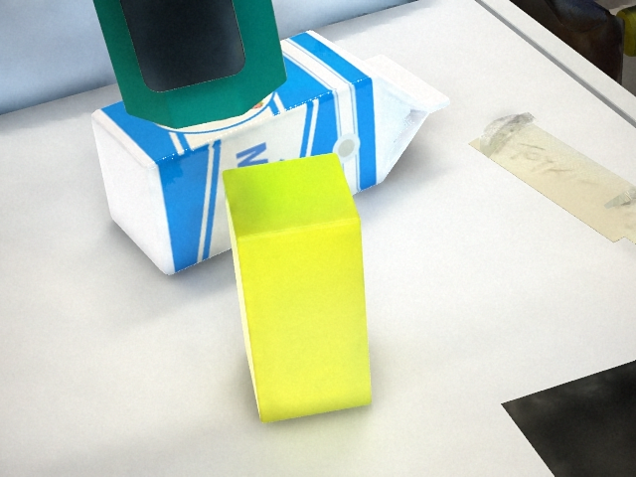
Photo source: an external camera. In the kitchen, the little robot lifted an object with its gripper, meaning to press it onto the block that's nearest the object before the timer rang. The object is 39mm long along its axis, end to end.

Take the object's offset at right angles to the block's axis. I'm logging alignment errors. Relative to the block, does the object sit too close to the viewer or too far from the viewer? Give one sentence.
It sits too far from the viewer.
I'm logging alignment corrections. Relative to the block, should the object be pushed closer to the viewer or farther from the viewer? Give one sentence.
It should be pushed closer to the viewer.
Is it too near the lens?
No
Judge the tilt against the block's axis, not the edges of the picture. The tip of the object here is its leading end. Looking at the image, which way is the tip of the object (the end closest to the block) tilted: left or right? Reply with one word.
right
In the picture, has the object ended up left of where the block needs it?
Yes
